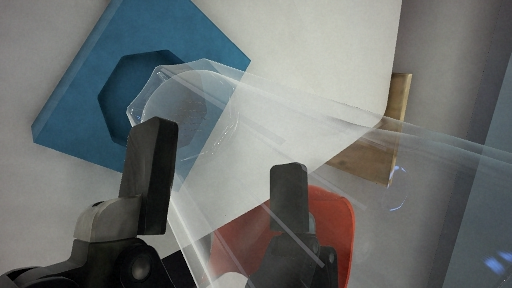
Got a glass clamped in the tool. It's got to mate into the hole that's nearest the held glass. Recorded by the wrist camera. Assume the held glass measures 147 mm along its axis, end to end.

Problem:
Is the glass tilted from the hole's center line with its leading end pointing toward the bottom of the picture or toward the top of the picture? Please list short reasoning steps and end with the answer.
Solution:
Leading end at (188, 116)
50 mm back along its center line: (234, 157)
If it were straight, that would be at (238, 136)
The difference has a component of 20.8 px toward the bottom of the picture
At about 2.17 px/mm, that's 20.8 / 2.17 = 9.6 mm
Its rear end leans asin(9.6 / 50) = 11° that way, so its leading end points toward the top of the picture
=> up
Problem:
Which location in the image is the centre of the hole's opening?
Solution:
(159, 105)
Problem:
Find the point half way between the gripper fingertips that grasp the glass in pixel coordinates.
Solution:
(237, 129)
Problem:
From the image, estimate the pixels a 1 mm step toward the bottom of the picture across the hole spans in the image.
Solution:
1.4
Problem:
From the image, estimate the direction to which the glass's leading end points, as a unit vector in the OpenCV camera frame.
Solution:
[-0.59, -0.45, 0.67]
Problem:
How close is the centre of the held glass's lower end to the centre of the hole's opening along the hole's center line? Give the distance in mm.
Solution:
45.2 mm
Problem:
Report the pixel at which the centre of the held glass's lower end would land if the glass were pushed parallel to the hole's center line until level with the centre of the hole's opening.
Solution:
(159, 105)
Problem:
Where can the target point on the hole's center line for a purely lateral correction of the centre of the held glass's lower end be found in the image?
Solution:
(188, 117)
